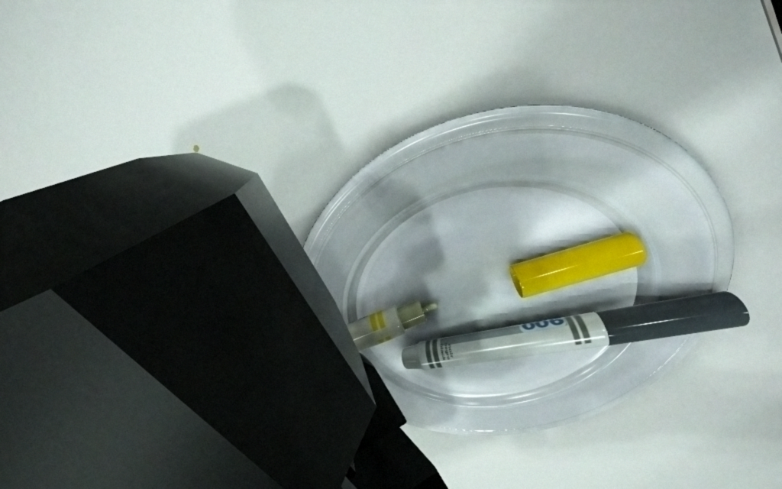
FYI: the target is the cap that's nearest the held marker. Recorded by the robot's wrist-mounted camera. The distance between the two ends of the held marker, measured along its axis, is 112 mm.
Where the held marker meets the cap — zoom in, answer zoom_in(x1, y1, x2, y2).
zoom_in(290, 130, 540, 380)
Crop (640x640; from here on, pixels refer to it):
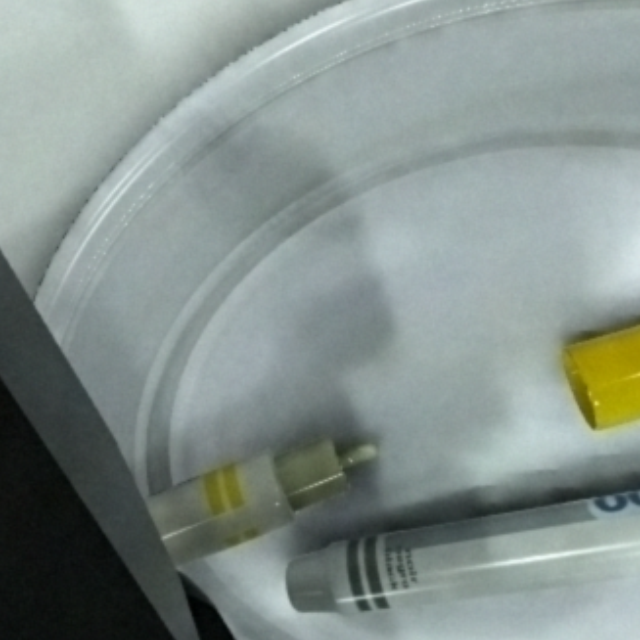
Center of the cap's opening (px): (579, 389)

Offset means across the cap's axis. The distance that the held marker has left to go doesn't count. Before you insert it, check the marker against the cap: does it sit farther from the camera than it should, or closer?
Farther

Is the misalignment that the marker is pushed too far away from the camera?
Yes
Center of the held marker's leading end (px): (378, 446)
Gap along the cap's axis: 35.4 mm

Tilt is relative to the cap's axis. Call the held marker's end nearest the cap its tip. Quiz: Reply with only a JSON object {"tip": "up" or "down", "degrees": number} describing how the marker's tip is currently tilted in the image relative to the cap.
{"tip": "up", "degrees": 5}

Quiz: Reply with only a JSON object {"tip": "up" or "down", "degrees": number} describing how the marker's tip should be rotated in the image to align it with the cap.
{"tip": "down", "degrees": 5}
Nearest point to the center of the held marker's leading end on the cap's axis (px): (373, 447)
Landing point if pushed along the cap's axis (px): (571, 391)
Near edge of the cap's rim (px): (586, 387)

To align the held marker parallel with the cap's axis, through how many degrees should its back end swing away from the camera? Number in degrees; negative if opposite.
7

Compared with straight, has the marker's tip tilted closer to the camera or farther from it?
Farther from the camera.
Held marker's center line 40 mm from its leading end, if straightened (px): (183, 502)
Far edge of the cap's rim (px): (572, 391)
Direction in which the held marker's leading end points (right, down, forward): [0.92, -0.38, -0.05]
